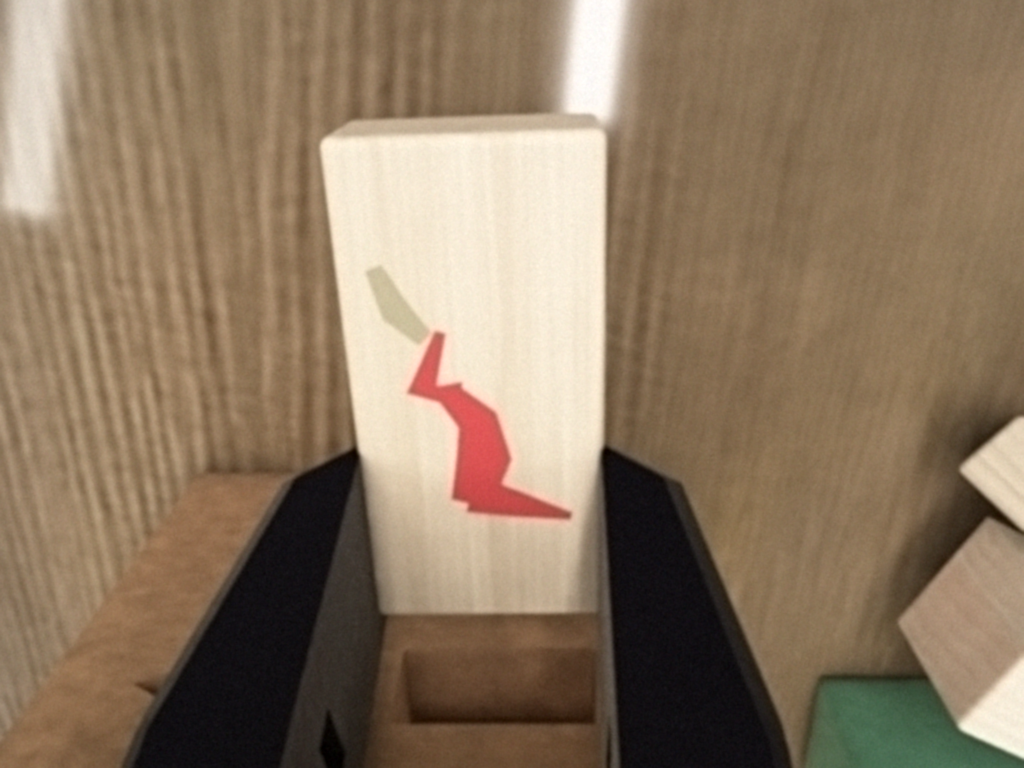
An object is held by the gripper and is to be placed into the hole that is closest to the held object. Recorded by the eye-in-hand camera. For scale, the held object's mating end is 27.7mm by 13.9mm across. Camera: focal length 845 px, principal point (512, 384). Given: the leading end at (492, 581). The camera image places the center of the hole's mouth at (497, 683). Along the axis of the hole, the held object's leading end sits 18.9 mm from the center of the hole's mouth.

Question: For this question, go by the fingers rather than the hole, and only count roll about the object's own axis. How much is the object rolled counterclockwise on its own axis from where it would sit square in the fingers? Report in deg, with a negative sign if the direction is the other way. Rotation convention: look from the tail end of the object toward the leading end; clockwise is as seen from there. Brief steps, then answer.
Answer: Across its leading end, its midline runs from (387, 582) to (599, 580)
Square in the fingers, that would run from (387, 581) to (599, 582)
So it's rolled about 1° counterclockwise
So: 1
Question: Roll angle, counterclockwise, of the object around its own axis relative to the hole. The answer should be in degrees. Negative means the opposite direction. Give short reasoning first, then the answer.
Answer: Across its leading end, its midline runs from (387, 582) to (599, 580)
Matched to the hole, that would run from (387, 583) to (599, 580)
So it's rolled about 0°
So: 0
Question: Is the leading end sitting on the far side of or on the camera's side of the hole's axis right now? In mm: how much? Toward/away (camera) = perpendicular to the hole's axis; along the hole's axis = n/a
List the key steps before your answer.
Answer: Leading end at (492, 581), hole at (497, 683)
Gap along the axis ≈ 18.9 mm
Pushed straight in, it lands at (497, 693)
Its miss has a component of 9.8 px towards the camera
Scale that way ≈ 5.19 px/mm
Offset = 9.8 / 5.19 = 1.9 mm
So: Camera's side, 1.9 mm
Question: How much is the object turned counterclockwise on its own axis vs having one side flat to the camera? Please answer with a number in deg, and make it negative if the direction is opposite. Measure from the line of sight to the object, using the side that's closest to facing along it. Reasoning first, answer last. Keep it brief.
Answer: Across its leading end, its midline runs from (387, 582) to (599, 580)
Square to the camera, that would run from (386, 588) to (598, 575)
So it's rolled about 5° clockwise
So: -5
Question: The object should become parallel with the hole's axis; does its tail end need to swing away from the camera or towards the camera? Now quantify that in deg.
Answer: Away, 1°
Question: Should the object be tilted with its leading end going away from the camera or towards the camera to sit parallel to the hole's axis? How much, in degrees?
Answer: Towards, 1°
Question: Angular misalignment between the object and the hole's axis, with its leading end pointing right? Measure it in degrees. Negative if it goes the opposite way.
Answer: 1
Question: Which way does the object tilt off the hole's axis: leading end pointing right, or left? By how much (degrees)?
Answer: Right, 1°
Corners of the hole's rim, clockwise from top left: (404, 648), (596, 647), (603, 724), (388, 724)
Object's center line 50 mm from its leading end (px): (471, 197)
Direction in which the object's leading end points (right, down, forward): [0.04, 0.91, 0.41]
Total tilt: 1°
